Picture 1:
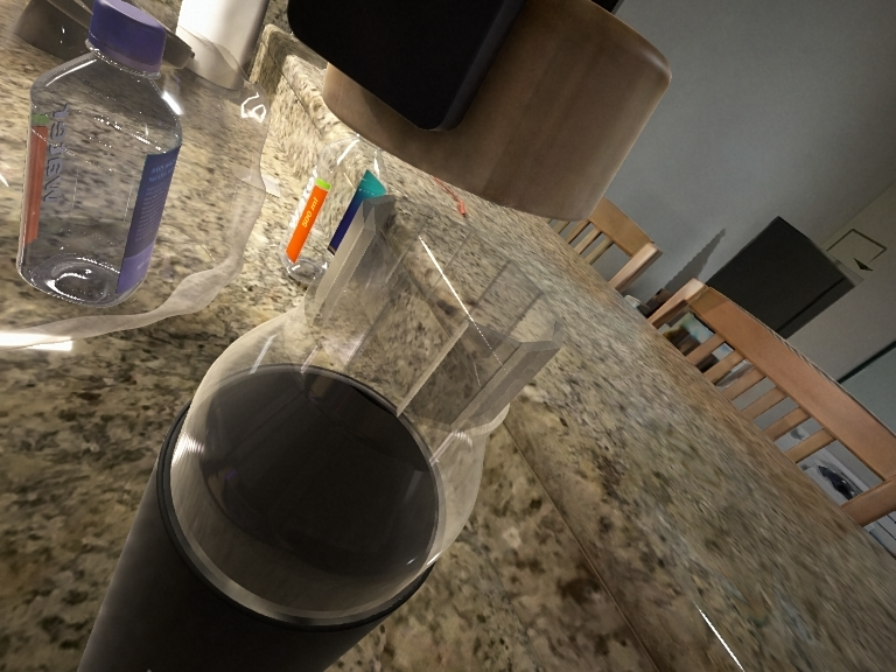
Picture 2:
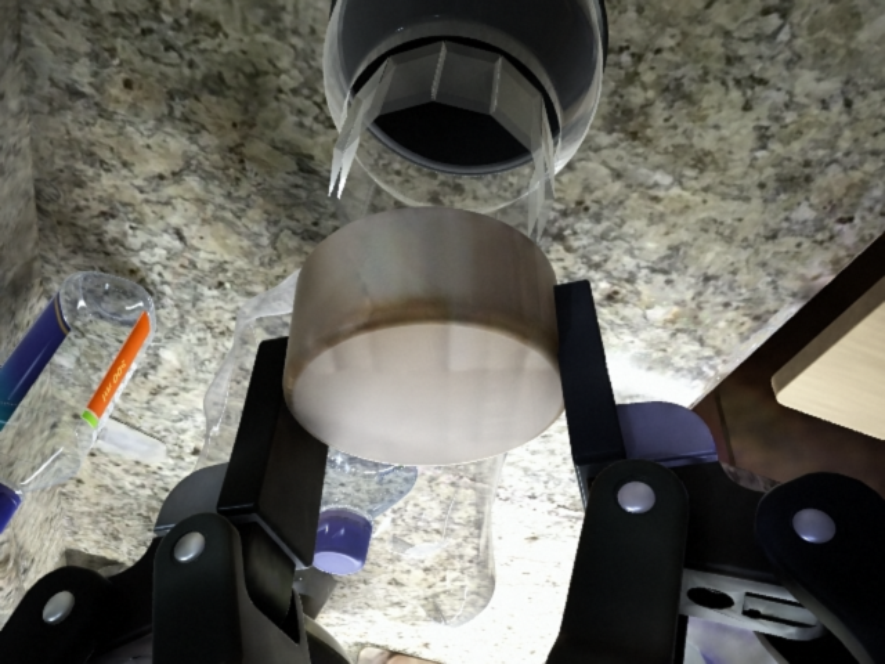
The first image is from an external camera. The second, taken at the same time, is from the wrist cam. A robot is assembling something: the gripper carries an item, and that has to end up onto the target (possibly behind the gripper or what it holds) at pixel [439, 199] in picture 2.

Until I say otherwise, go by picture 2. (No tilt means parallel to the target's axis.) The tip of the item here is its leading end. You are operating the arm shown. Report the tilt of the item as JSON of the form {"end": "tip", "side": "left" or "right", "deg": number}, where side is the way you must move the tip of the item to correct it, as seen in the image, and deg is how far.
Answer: {"end": "tip", "side": "right", "deg": 8}
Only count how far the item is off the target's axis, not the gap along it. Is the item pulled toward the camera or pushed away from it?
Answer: pushed
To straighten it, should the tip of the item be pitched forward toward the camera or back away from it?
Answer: The tip should be pitched back away from the camera.
